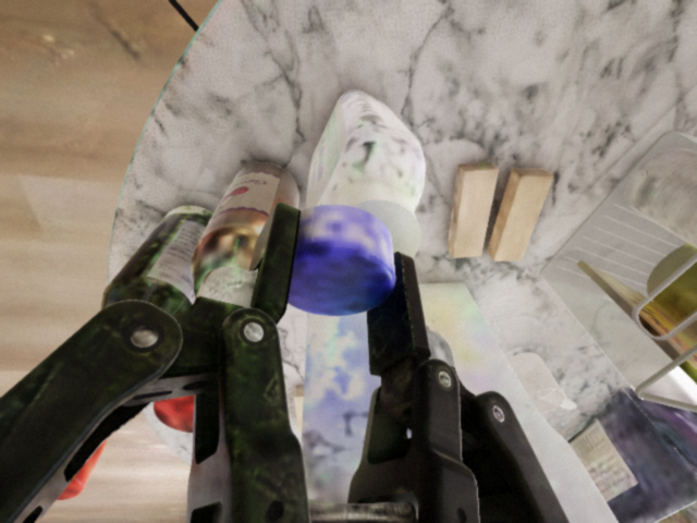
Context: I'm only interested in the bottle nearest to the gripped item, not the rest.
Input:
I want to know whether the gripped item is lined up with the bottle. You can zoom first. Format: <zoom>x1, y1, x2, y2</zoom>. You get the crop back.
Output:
<zoom>140, 80, 480, 420</zoom>
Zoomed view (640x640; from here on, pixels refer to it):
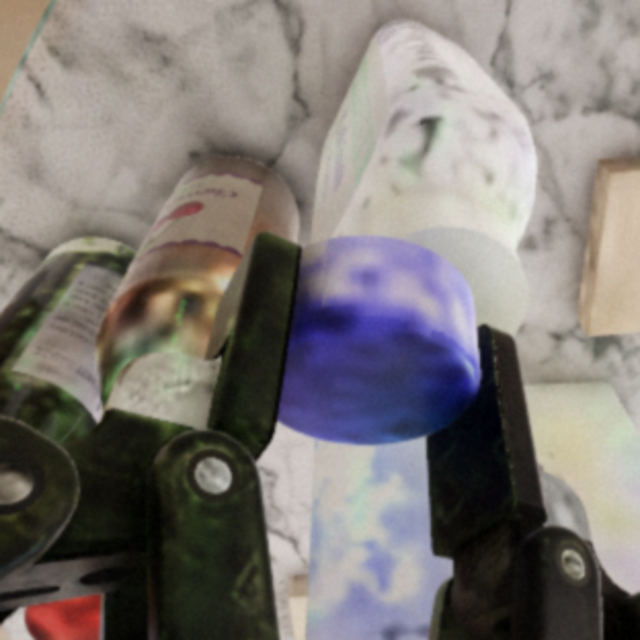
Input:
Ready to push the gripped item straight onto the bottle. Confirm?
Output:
Not yet. Swing the gripped item's rear end 6° to the right and 17° toward the viewer, pivoting on its leading end. Move the gripped item 14.1 mm to the right and 7.0 mm away from the viewer. Then guide it straight on.
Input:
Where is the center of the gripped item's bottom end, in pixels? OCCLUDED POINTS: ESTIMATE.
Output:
(366, 313)
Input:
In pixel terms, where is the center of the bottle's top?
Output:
(439, 309)
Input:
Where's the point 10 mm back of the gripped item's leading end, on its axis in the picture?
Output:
(363, 357)
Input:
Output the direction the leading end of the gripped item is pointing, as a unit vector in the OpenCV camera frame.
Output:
[0.02, -0.80, 0.61]
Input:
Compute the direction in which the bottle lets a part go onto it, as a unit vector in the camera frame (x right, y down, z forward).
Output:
[-0.06, -0.57, 0.82]
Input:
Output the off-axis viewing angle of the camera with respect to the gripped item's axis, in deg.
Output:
50
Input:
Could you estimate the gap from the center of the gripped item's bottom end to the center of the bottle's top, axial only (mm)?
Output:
8.7
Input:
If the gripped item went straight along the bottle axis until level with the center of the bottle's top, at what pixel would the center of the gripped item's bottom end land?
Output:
(364, 289)
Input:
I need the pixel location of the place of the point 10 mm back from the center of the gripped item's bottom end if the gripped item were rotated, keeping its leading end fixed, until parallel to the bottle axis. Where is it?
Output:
(367, 344)
